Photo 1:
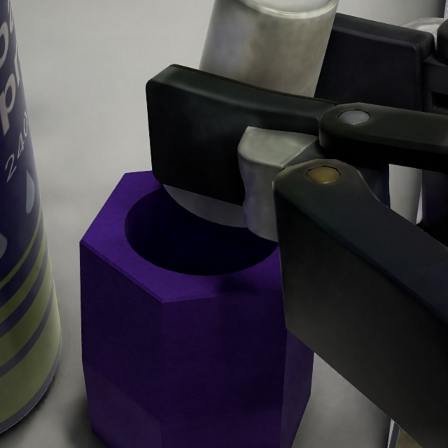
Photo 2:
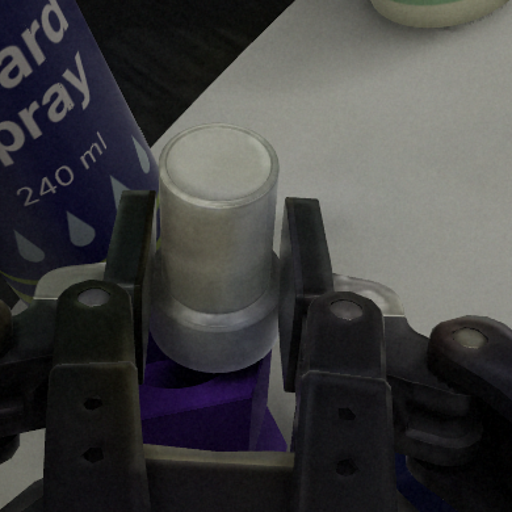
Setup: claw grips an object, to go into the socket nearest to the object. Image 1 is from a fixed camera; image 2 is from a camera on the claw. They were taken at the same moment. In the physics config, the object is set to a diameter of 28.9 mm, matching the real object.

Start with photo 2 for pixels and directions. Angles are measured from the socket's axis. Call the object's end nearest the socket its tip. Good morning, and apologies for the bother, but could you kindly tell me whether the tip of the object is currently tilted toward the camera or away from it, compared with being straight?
Away
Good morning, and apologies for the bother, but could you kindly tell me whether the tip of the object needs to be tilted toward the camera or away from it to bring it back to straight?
Toward
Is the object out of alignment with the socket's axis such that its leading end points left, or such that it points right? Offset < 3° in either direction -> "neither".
neither
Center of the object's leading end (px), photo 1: (232,177)
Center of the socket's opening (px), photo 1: (203,226)
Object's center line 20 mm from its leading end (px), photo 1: (252,97)
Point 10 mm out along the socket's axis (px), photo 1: (205,183)
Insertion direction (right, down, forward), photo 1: [-0.04, 0.80, 0.60]
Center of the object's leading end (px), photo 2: (214,317)
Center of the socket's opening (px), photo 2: (172,337)
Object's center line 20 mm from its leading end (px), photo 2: (216,258)
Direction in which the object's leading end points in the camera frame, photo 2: [0.01, 0.63, 0.77]
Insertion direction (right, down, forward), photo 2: [0.00, 0.77, 0.64]
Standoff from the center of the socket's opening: 6.3 mm
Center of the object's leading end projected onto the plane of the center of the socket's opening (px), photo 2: (214,338)
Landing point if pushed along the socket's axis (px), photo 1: (231,204)
